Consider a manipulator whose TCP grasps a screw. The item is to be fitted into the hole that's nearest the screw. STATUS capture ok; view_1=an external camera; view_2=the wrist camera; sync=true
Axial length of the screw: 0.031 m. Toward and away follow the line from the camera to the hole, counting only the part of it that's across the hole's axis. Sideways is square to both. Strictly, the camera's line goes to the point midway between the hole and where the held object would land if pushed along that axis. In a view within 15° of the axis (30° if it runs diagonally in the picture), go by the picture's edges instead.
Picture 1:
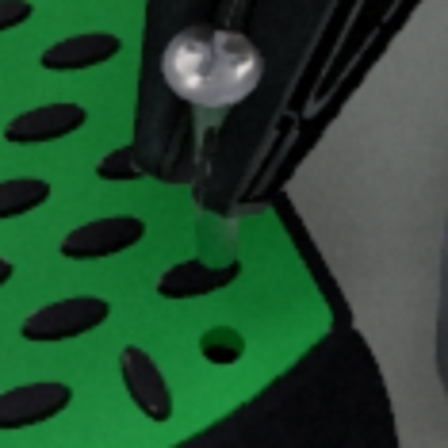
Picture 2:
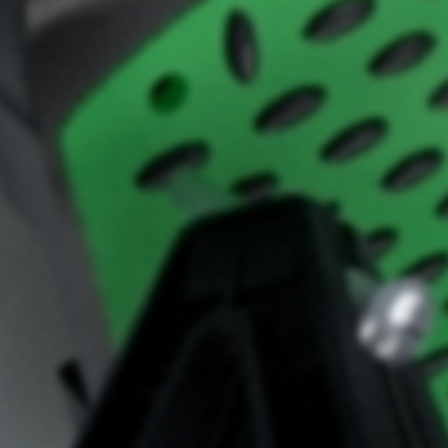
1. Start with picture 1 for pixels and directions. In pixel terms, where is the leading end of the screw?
(217, 251)
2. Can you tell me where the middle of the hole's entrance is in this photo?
(222, 345)
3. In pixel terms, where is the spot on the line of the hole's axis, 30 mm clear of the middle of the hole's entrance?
(244, 137)
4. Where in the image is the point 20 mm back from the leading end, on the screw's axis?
(214, 131)
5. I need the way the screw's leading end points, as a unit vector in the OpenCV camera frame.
[-0.03, 0.41, 0.91]
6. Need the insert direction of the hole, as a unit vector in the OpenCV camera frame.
[-0.09, 0.51, 0.86]
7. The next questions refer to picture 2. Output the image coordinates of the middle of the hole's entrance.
(168, 94)
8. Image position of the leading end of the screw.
(183, 186)
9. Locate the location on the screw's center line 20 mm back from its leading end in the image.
(319, 274)
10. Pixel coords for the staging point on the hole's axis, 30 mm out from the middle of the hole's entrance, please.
(353, 257)
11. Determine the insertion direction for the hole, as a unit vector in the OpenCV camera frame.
[-0.48, -0.48, 0.74]
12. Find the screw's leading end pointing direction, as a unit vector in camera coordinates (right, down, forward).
[-0.55, -0.37, 0.74]
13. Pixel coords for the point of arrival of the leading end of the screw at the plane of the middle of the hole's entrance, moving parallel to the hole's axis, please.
(160, 163)
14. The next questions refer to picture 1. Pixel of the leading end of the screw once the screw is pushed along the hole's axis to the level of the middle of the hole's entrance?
(214, 279)
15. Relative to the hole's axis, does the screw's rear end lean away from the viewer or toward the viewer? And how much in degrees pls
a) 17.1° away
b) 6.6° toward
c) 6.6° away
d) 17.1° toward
b
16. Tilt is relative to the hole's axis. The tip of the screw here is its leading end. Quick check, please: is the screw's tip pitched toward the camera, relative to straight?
No
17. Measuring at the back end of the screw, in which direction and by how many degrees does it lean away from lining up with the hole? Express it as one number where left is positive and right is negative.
+3.4°
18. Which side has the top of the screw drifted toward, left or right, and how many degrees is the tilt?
Left, 3.4°
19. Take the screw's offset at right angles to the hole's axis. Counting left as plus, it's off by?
1.4 mm
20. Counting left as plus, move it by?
-1.4 mm
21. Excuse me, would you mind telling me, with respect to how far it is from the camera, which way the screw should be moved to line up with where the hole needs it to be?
Nearer the camera
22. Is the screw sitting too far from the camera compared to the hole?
Yes
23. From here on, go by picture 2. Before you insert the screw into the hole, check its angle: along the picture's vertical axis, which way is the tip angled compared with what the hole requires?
Down
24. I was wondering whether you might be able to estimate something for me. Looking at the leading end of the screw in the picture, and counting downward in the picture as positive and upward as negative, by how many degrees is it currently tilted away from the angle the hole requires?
+7.4°
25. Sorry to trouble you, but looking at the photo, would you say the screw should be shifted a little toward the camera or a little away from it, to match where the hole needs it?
toward
